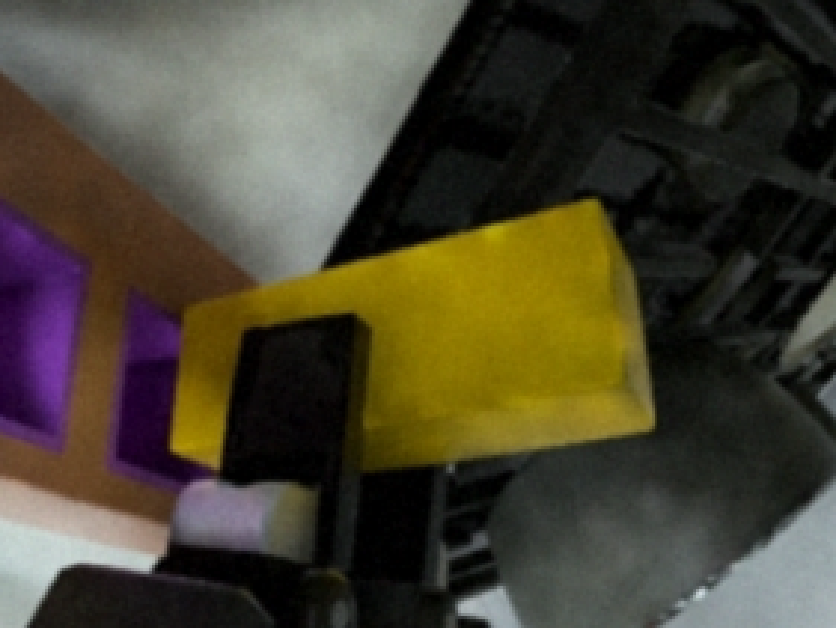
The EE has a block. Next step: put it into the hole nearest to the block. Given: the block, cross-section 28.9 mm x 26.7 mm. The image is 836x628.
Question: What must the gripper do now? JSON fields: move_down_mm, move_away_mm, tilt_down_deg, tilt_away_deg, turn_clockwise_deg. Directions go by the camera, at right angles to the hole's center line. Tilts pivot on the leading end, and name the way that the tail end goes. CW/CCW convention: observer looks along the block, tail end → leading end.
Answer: {"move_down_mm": -0.7, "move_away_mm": -6.1, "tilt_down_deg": 2, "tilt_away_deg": 6, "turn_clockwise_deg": -1}
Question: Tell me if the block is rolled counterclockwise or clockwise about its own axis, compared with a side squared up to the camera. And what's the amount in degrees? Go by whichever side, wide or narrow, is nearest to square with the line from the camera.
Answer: 23° clockwise
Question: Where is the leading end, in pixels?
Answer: (220, 398)
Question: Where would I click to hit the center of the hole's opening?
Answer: (170, 400)
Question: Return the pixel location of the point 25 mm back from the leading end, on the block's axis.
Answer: (329, 379)
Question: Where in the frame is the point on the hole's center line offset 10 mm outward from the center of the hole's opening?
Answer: (213, 395)
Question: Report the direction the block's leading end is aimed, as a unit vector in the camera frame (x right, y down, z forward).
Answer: [-0.84, 0.23, 0.49]
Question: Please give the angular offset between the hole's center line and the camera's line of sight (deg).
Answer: 54
